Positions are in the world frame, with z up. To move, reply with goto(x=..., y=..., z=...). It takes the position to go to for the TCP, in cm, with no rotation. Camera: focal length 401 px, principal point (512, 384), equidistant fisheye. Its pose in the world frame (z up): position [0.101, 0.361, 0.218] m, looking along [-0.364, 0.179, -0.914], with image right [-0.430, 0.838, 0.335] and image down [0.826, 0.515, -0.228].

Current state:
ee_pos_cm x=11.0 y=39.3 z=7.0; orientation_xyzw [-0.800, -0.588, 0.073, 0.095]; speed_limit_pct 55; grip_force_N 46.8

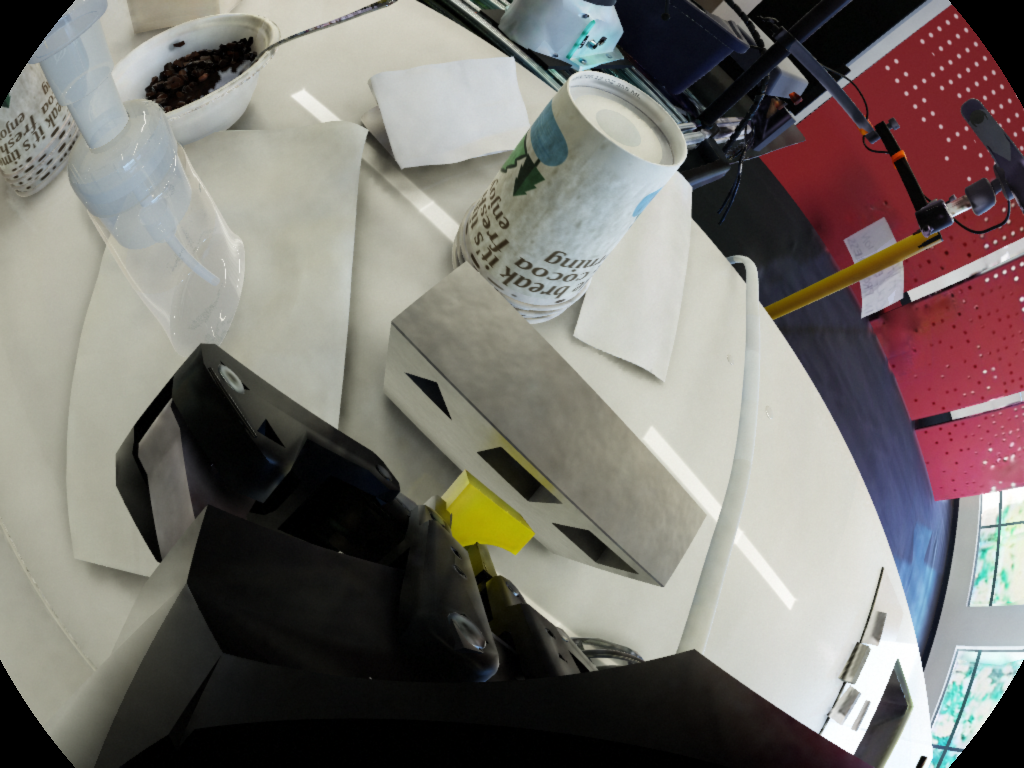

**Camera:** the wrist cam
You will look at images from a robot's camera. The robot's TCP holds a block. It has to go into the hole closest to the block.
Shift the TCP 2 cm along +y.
goto(x=11.0, y=41.3, z=7.0)
